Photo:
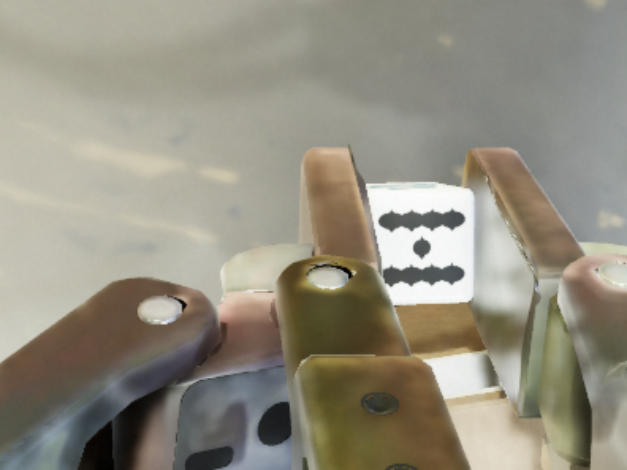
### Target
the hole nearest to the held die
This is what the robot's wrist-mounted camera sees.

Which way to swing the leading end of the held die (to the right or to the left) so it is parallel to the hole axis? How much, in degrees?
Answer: 8 degrees right

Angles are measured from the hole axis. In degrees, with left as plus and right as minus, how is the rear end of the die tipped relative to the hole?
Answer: -8°

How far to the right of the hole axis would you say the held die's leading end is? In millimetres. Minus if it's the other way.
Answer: -4.1

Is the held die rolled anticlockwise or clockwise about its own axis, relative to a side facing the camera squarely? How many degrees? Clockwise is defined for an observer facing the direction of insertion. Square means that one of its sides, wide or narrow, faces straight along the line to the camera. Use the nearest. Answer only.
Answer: 17 degrees anticlockwise

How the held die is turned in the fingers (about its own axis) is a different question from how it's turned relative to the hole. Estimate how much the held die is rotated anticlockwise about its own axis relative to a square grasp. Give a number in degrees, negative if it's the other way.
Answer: 8

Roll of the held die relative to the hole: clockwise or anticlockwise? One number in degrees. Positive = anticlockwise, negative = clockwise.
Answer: 9
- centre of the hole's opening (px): [446, 376]
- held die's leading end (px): [403, 296]
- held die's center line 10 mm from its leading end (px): [403, 226]
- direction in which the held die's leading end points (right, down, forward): [0.01, 1.00, 0.02]
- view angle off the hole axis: 75 degrees
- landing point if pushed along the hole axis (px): [417, 380]
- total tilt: 9 degrees
